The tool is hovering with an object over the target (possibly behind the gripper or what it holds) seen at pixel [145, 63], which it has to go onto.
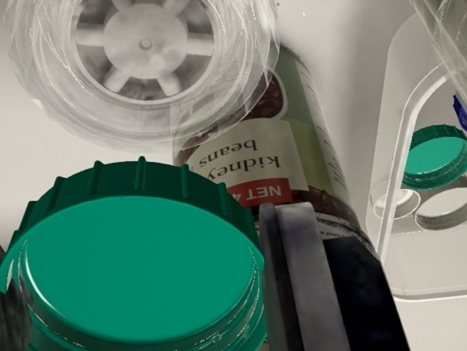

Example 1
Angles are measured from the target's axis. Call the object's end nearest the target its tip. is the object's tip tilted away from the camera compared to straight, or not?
yes
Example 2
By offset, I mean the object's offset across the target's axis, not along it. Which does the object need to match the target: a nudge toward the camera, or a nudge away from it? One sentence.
It needs a nudge toward the camera.
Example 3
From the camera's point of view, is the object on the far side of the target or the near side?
The far side
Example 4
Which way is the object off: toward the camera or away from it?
Away from the camera, 17.2 mm.
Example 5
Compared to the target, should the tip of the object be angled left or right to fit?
Left.
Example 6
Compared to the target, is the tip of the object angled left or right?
Right.
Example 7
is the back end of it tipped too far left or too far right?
left
